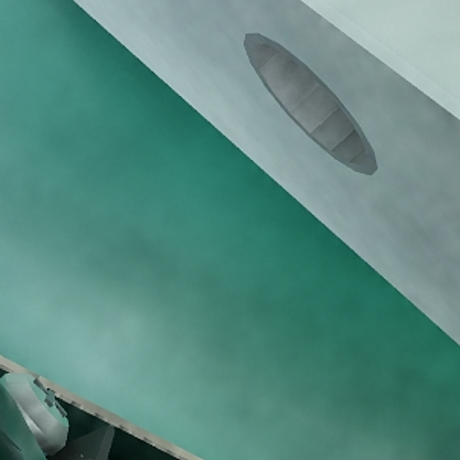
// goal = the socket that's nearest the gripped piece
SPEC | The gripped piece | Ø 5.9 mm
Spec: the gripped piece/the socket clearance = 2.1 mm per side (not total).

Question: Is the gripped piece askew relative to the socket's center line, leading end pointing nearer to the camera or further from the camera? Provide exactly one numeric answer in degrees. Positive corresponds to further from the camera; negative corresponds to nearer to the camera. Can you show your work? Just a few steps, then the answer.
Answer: If it were straight, the gripped piece would be seen about 96° from end-on
It's seen about 100° from end-on
Its tail end leans 100 - 96 = 4° further from the camera, so its leading end points nearer to the camera
Answer: -4

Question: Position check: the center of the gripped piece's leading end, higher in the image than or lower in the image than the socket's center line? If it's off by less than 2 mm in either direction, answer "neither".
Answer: lower

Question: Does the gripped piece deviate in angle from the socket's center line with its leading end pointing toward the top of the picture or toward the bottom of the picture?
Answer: down
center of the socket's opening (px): [308, 104]
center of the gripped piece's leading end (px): [51, 396]
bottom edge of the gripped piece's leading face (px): [81, 433]
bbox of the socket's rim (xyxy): [253, 44, 366, 165]
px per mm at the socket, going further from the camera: 4.0
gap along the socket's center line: 24.7 mm
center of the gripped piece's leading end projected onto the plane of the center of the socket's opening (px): [339, 138]
